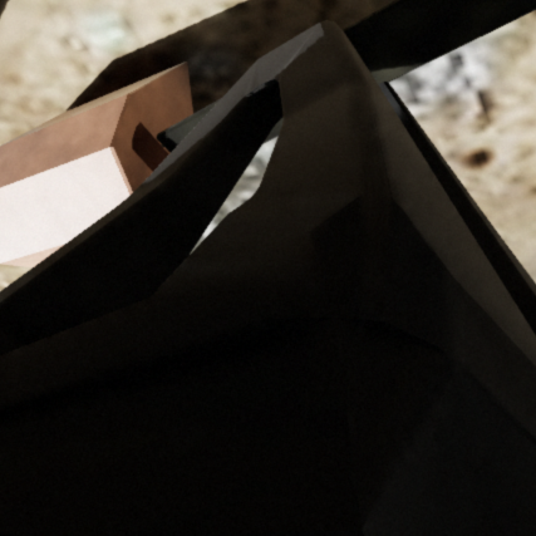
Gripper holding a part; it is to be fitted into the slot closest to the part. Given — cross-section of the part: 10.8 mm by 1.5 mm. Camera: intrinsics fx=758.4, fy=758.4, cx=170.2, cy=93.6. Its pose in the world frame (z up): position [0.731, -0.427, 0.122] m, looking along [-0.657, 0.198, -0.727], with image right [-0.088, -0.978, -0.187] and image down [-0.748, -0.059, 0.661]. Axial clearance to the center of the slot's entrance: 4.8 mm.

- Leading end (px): (175, 156)
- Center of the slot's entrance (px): (160, 161)
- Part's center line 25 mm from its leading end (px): (286, 98)
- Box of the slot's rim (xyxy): [129, 119, 187, 202]
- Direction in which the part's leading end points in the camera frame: [-0.70, 0.42, 0.58]
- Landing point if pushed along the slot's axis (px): (154, 163)

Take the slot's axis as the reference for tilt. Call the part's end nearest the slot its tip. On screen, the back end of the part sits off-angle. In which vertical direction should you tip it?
Down

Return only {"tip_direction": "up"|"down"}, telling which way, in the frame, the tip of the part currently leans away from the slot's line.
{"tip_direction": "down"}

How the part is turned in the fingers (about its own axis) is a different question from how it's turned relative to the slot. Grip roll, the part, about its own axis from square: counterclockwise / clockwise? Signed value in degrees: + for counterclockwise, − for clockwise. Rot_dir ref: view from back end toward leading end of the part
-1

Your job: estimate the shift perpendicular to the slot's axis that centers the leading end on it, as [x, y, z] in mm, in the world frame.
[-1.1, -0.6, -1.6]

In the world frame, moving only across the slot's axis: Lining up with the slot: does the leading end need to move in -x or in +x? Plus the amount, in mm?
-x, 1.1 mm

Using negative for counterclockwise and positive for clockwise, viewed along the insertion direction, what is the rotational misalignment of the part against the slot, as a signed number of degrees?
+6°

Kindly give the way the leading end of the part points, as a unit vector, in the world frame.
[-0.63, 0.77, -0.02]

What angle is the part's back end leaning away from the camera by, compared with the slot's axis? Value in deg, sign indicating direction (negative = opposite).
-7

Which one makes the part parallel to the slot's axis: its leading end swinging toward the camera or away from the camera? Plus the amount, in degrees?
Toward, 7°

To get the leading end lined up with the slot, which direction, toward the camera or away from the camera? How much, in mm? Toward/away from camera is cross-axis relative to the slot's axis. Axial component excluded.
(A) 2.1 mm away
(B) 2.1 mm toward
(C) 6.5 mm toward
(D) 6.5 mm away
A

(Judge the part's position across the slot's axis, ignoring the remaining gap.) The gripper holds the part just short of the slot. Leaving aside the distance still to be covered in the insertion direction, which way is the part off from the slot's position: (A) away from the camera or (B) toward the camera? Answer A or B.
B
